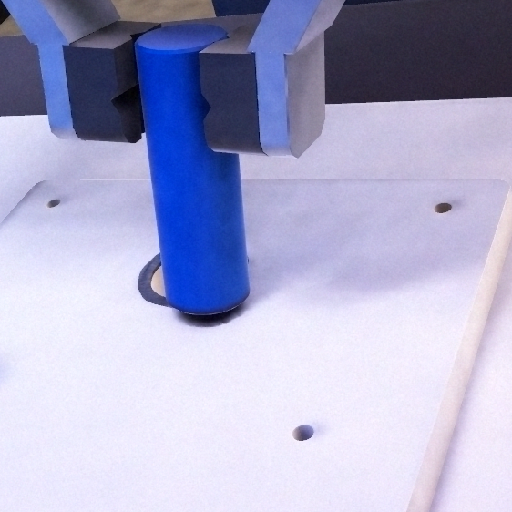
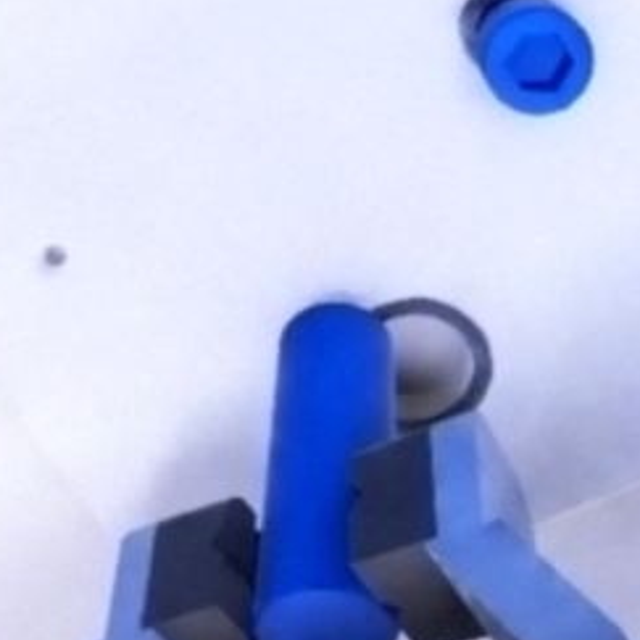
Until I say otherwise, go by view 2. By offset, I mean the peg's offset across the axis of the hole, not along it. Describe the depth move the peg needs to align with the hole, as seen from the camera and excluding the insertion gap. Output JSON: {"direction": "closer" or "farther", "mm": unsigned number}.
{"direction": "farther", "mm": 5.2}
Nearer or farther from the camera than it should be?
nearer
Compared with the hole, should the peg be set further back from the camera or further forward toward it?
Further back
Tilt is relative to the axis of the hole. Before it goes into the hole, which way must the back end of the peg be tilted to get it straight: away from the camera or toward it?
The back end must be tilted 11° toward the camera.
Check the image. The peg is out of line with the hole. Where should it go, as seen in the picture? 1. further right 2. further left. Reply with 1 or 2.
1
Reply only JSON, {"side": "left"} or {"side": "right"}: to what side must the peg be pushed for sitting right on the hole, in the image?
{"side": "right"}
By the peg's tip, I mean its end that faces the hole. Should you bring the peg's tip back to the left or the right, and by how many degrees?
The left, 2°
